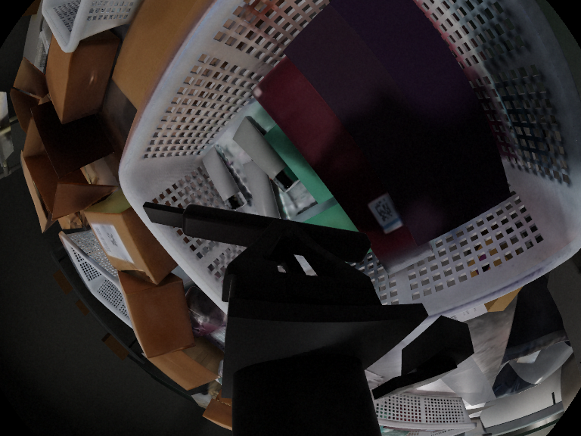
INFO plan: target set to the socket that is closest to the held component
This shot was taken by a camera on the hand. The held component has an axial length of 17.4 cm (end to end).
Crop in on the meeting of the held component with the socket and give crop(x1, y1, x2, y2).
crop(241, 96, 581, 436)
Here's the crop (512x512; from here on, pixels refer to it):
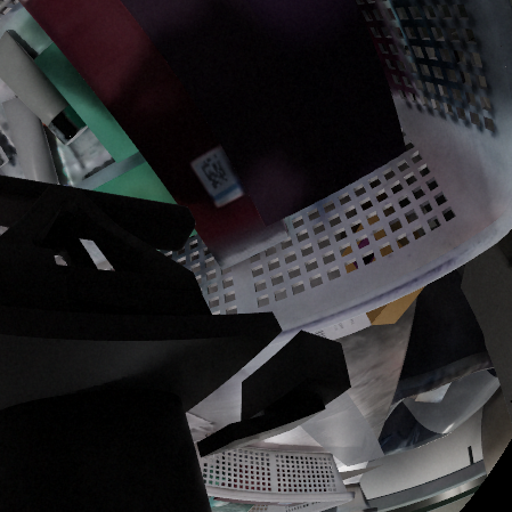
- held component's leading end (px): (186, 229)
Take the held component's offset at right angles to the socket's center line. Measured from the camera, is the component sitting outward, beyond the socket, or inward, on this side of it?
Inward
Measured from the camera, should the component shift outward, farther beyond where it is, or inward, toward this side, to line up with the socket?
Outward
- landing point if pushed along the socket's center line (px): (376, 253)
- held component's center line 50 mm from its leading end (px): (101, 217)
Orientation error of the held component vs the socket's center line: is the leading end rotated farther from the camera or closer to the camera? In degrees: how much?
farther, 15°
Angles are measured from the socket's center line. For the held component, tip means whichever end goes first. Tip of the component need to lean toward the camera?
Yes
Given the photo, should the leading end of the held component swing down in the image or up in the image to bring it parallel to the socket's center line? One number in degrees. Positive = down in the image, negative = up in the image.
0
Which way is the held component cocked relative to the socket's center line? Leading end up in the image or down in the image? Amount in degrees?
0°
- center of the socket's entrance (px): (365, 252)
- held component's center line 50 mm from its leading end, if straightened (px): (97, 216)
